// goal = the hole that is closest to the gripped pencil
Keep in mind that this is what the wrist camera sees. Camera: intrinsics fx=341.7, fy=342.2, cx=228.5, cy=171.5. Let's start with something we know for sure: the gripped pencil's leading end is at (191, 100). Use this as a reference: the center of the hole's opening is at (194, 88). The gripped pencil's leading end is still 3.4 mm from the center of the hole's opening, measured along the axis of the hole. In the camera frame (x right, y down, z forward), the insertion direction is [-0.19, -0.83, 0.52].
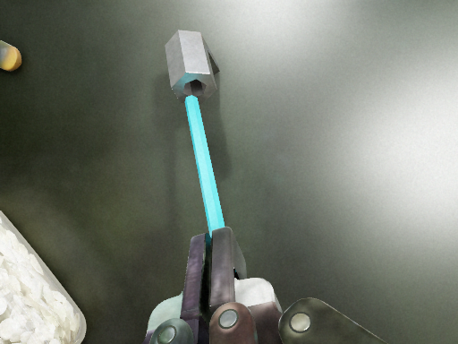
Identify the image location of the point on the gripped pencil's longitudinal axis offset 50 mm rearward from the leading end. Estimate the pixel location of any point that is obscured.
(204, 175)
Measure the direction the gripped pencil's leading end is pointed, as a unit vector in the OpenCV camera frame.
[-0.19, -0.83, 0.53]
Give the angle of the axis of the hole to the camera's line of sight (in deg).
44°
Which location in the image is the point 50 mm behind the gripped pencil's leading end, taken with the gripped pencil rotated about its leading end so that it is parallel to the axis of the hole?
(205, 176)
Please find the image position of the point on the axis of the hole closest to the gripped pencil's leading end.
(195, 93)
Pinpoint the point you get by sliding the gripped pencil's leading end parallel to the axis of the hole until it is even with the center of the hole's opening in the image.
(190, 95)
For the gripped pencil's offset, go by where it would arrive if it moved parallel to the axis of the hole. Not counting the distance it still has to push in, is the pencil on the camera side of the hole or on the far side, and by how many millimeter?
On the far side, 4.4 mm.
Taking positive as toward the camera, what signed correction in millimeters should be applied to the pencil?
+4.4 mm
